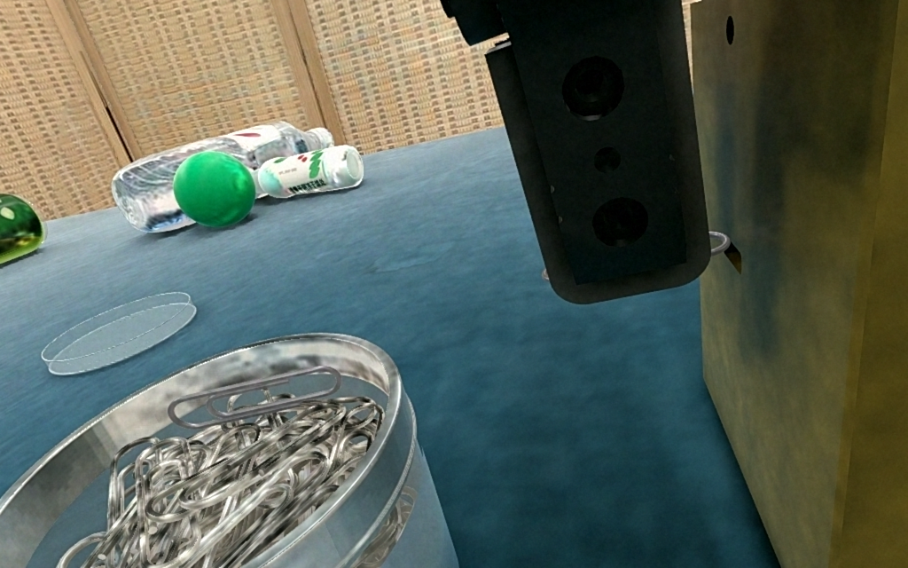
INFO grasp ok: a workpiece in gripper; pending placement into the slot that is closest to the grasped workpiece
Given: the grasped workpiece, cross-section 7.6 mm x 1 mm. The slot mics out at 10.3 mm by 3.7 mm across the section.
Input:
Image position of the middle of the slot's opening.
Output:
(731, 253)
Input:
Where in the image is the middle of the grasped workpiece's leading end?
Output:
(729, 238)
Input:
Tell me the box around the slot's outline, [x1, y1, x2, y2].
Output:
[723, 234, 741, 274]
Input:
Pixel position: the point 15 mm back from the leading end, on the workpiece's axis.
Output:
(627, 259)
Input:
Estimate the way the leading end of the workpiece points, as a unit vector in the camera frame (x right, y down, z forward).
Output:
[0.94, -0.20, -0.29]
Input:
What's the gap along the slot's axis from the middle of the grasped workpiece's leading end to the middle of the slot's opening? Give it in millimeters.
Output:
1 mm
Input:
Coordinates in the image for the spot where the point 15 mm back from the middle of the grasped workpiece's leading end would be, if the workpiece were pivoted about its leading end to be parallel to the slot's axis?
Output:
(626, 252)
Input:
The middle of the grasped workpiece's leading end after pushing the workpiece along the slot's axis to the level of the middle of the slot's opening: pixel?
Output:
(740, 237)
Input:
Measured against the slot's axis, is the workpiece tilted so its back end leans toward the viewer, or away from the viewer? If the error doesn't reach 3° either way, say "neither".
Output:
neither
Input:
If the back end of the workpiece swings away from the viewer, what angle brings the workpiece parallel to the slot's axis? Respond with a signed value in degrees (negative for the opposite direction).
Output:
-1
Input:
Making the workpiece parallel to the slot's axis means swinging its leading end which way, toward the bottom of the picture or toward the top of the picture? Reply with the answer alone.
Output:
Down
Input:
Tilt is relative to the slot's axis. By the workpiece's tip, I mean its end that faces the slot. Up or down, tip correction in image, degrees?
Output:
Down 5°
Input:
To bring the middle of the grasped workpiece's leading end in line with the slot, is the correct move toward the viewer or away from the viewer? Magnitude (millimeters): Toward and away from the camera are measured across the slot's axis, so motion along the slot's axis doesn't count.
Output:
6 mm away
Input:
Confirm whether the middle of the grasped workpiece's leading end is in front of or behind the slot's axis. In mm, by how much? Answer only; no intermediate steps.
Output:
6 mm in front
